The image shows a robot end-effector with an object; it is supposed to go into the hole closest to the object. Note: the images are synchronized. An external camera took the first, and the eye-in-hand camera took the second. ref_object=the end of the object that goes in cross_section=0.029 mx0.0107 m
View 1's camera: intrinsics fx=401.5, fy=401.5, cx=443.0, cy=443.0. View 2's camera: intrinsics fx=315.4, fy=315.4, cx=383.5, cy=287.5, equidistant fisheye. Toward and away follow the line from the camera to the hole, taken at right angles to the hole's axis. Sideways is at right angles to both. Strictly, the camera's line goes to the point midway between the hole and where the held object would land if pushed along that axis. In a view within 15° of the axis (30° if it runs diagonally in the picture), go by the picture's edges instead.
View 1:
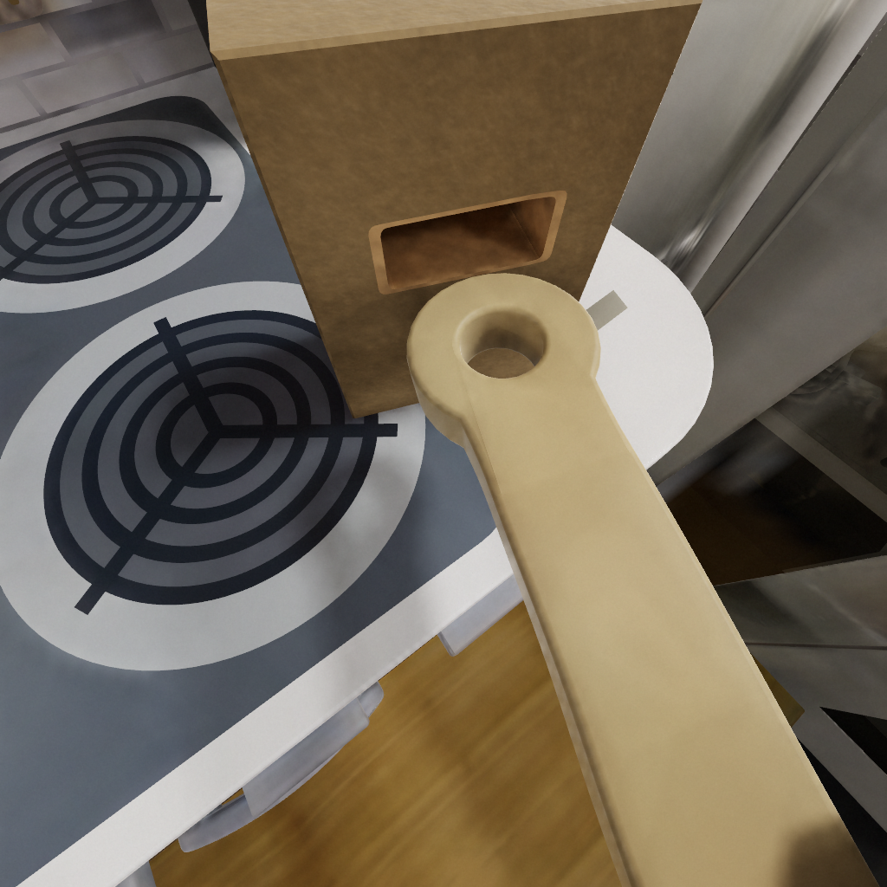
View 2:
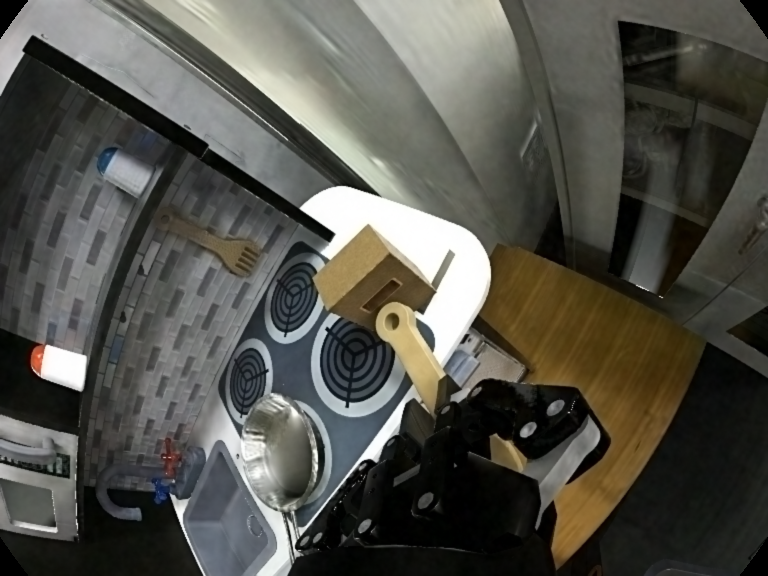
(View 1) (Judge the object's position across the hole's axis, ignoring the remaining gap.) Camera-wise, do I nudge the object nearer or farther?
nearer
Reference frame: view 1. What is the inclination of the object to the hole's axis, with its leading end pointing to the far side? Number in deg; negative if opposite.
1
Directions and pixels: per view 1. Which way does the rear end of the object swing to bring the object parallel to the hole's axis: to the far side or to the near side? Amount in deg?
1° to the far side
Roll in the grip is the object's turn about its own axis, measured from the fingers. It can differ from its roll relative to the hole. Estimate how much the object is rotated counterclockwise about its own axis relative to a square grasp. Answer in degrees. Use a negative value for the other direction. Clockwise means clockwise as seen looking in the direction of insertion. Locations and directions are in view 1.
4
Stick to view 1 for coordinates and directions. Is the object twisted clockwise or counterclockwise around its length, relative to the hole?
Counterclockwise
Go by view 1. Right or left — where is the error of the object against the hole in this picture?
Left
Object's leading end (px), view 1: (470, 297)
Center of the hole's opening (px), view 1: (469, 245)
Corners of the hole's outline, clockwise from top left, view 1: (379, 226), (558, 194), (541, 259), (388, 290)
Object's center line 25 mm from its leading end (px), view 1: (521, 413)
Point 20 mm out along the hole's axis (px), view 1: (507, 326)
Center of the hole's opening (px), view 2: (381, 296)
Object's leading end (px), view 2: (386, 308)
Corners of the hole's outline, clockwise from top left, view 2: (361, 307), (392, 278), (401, 285), (371, 312)
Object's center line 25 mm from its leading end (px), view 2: (401, 334)
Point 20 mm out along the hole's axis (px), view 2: (393, 315)
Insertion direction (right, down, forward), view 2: [-0.44, -0.67, 0.60]
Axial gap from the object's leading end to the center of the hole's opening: 9.6 mm
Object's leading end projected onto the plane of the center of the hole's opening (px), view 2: (380, 299)
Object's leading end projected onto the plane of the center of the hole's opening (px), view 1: (454, 261)
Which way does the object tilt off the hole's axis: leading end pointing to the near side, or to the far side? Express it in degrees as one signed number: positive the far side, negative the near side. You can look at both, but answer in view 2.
1
